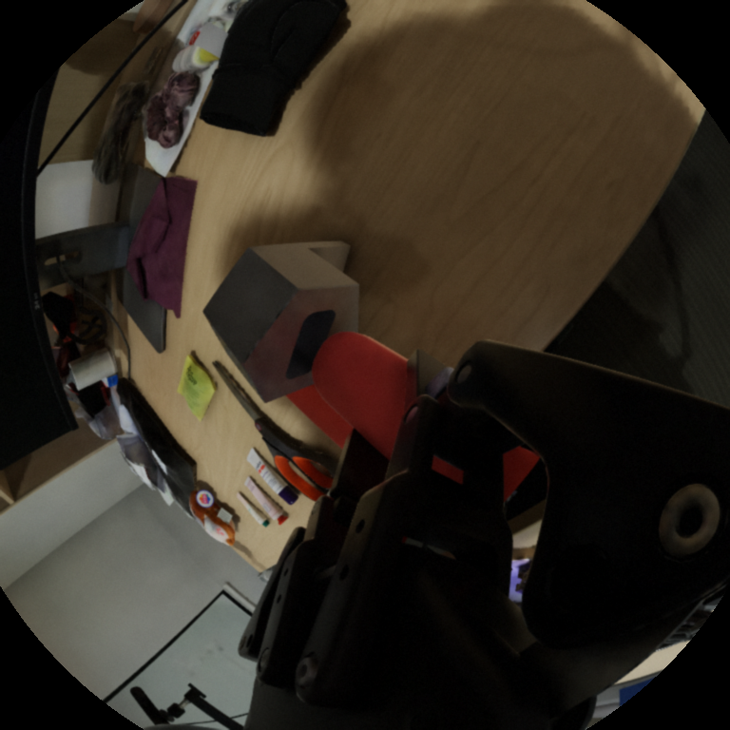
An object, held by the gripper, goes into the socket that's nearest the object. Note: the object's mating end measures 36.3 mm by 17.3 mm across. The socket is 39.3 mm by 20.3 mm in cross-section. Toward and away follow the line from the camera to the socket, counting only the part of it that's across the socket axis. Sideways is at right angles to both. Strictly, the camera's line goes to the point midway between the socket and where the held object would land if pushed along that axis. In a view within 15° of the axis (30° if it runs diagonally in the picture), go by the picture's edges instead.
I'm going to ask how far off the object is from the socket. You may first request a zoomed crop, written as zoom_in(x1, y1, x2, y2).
zoom_in(180, 210, 560, 590)
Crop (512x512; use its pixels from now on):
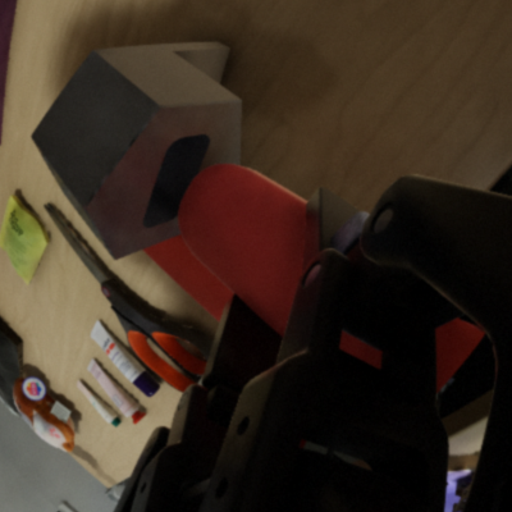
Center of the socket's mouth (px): [175, 183]
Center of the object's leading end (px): [196, 191]
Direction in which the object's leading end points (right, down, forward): [-0.74, -0.54, 0.39]
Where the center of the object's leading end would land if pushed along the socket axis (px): [191, 186]
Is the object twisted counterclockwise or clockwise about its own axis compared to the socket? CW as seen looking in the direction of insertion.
Clockwise
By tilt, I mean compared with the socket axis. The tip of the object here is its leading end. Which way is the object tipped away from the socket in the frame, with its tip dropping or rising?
dropping
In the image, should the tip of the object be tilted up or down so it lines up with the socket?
up
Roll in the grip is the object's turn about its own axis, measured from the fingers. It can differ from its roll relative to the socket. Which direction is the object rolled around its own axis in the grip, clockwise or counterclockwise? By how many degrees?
11 deg clockwise
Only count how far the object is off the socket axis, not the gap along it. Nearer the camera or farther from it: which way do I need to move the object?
Nearer the camera.
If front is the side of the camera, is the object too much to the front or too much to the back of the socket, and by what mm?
Too much to the back, 10.0 mm.
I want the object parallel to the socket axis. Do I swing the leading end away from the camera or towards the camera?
Towards
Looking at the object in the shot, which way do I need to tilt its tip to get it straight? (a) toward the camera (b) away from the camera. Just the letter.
a
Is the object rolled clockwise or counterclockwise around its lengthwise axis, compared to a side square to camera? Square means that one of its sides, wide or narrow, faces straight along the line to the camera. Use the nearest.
Counterclockwise
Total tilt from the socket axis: 6 deg
